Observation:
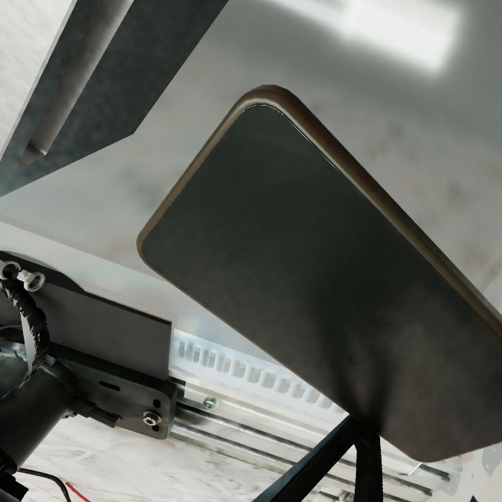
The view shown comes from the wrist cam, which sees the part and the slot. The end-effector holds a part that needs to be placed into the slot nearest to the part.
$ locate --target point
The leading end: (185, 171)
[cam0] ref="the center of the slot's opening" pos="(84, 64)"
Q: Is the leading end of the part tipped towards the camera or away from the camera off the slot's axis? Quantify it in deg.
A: Away, 1°
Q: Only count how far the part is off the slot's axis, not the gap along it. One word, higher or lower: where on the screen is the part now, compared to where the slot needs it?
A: lower
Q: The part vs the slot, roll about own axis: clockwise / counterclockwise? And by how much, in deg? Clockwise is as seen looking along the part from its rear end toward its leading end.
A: Counterclockwise, 1°
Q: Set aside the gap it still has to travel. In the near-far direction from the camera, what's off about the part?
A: It's too far from the camera.
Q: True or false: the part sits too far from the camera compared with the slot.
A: True
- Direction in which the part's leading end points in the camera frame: [-0.70, -0.62, -0.34]
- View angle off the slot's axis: 70°
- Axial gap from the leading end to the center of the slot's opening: 32.3 mm
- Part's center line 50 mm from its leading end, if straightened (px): (304, 285)
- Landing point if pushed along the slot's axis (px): (86, 76)
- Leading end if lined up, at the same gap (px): (188, 165)
